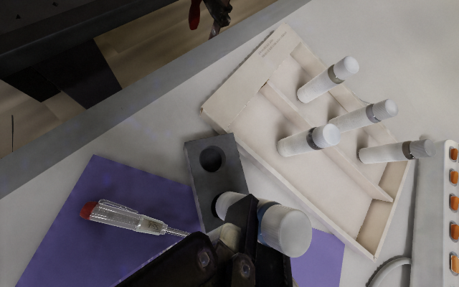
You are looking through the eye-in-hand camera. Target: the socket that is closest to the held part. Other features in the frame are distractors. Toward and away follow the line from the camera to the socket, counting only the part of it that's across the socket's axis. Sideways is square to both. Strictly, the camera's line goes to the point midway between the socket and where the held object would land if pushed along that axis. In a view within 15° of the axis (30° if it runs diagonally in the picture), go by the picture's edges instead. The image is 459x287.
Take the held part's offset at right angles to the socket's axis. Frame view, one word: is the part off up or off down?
up
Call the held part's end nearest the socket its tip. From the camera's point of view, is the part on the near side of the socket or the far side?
The near side.
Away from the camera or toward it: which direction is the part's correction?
Away from the camera.
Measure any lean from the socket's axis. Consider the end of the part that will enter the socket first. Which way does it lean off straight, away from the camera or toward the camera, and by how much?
Toward the camera, 8°
